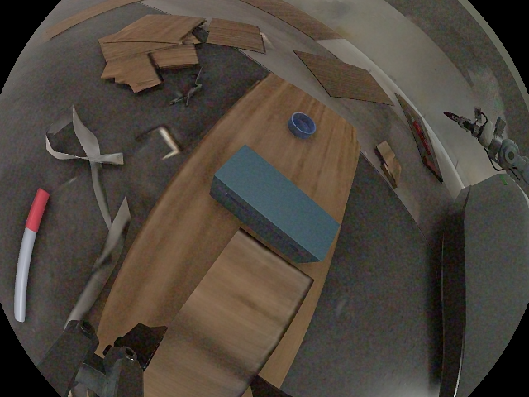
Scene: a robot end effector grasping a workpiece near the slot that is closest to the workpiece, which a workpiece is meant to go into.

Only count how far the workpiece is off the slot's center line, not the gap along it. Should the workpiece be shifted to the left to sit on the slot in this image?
Yes
